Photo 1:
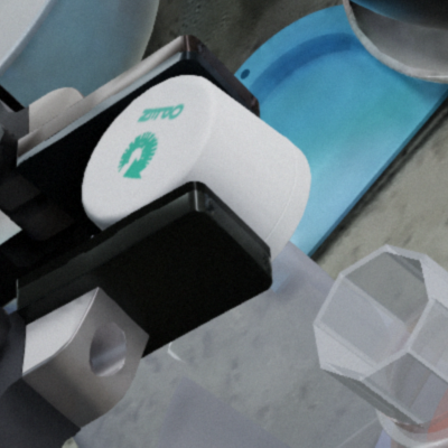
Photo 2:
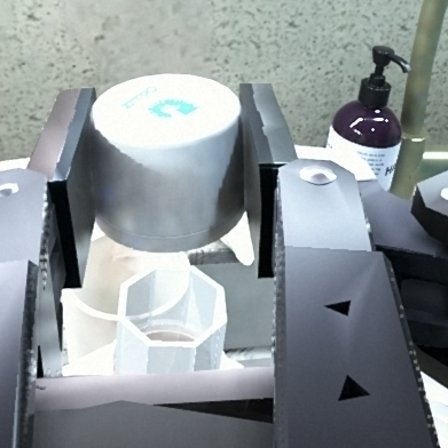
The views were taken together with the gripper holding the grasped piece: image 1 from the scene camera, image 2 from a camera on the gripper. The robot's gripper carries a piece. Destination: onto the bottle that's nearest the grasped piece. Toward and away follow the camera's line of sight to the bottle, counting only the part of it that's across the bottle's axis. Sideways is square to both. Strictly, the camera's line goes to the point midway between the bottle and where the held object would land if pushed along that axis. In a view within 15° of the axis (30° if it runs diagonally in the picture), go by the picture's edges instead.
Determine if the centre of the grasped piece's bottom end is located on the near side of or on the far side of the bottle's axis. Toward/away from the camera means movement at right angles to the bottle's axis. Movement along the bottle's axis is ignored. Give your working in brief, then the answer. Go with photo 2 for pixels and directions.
Photo 2: leading end at [170, 200], bottle at [172, 302]
Photo 1: leading end at [237, 223], bottle at [372, 311]
Let g be the gap along the axis, d the offset away from photo 2's camera, and s the offset to the right in photo 2
s ≈ -2.6 mm
In photo 2 it looks 19.9 mm out along the axis: 0.71 g + 0.7 d + 0.01 s = 19.9
In photo 1 it looks 27.1 mm out along the axis: 0.74 g - 0.37 d - 0.56 s = 27.1
Solving: g = 32.4 mm, d = -4.4 mm
=> near side
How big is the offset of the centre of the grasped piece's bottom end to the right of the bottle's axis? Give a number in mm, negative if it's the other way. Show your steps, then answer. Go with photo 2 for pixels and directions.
Leading end at [170, 200], bottle at [172, 302]
Gap along the axis ≈ 32.3 mm
Pushed straight on, it lands at [160, 315]
Its miss has a component of 11.1 px left
Scale that way ≈ 4.24 px/mm
Offset = 11.1 / 4.24 = 2.6 mm
=> -2.6
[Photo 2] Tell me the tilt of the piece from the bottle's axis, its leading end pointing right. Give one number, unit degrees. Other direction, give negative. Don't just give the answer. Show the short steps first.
Leading end at [170, 200]
20 mm back along its center line: [166, 118]
If it were straight, that would be at [178, 117]
The difference has a component of 11.2 px left
At about 5.01 px/mm, that's 11.2 / 5.01 = 2.2 mm
Its rear end leans asin(2.2 / 20) = 6° that way, so its leading end points right
=> +6
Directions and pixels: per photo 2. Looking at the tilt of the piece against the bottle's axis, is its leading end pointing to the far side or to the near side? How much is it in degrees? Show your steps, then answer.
Leading end at [170, 200]
20 mm back along its center line: [166, 118]
If it were straight, that would be at [178, 117]
The difference has a component of 1.3 px to the near side
At about 2.37 px/mm, that's 1.3 / 2.37 = 0.5 mm
Its rear end leans asin(0.5 / 20) = 1° that way, so its leading end points to the far side
=> far side, 1 deg
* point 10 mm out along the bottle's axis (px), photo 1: [338, 285]
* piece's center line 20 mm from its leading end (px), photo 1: [157, 156]
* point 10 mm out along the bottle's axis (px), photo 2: [176, 269]
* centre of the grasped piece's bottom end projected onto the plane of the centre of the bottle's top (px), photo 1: [352, 310]
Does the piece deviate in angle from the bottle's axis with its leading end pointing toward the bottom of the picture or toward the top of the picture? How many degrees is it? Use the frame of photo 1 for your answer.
down, 2 deg
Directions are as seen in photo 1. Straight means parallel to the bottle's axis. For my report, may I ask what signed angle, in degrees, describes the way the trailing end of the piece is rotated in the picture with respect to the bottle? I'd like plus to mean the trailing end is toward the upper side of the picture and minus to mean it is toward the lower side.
+2°
